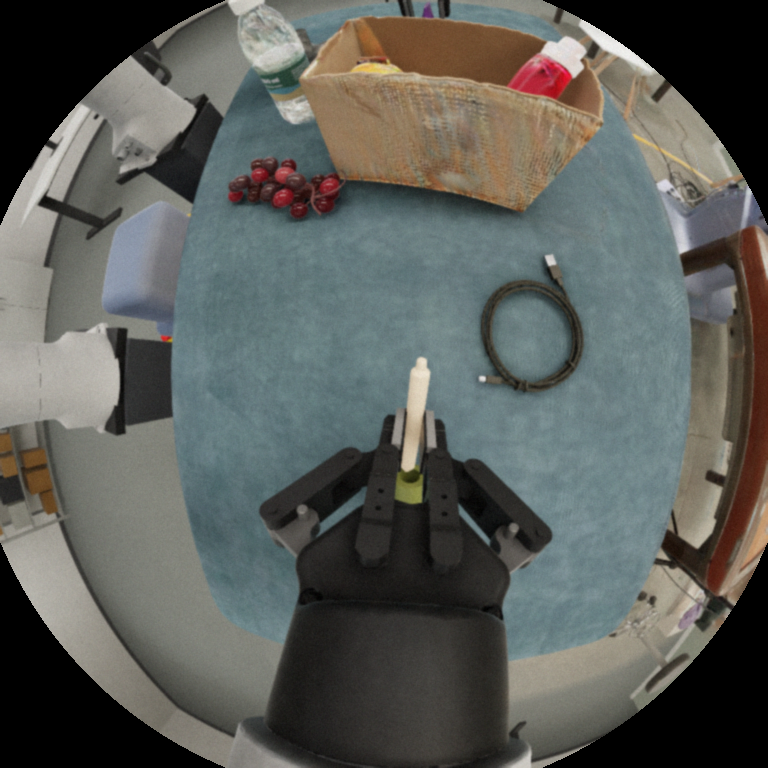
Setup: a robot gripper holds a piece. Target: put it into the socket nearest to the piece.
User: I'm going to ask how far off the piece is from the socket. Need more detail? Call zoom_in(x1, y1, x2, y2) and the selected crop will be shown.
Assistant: zoom_in(370, 420, 470, 520)
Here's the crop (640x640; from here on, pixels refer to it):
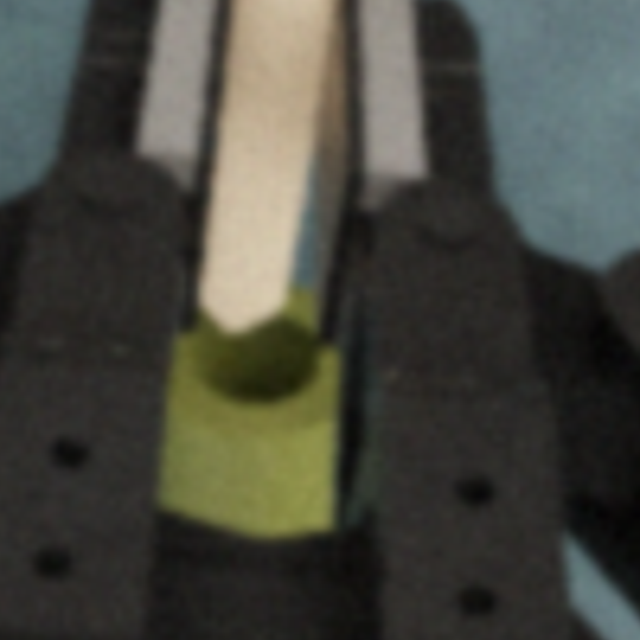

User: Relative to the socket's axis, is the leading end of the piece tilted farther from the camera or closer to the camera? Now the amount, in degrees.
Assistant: Farther, 7 degrees

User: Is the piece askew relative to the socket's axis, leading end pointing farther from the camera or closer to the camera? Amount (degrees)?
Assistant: Farther, 7 degrees

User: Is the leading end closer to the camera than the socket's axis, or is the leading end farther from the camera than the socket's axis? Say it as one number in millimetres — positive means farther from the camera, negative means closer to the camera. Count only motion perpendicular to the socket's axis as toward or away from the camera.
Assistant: 4

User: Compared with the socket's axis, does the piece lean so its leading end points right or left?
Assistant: Left

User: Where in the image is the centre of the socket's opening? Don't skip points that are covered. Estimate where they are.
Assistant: (257, 356)

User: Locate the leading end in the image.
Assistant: (234, 321)

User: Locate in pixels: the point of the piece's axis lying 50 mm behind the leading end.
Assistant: (278, 28)

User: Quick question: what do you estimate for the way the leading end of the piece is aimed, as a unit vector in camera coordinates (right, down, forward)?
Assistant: [-0.03, 0.80, 0.60]

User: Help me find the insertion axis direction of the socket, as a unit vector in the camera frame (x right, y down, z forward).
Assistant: [0.03, 0.87, 0.49]

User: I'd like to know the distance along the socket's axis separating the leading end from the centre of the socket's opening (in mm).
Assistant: 2 mm

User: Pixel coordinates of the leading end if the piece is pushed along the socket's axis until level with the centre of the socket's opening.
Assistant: (234, 333)
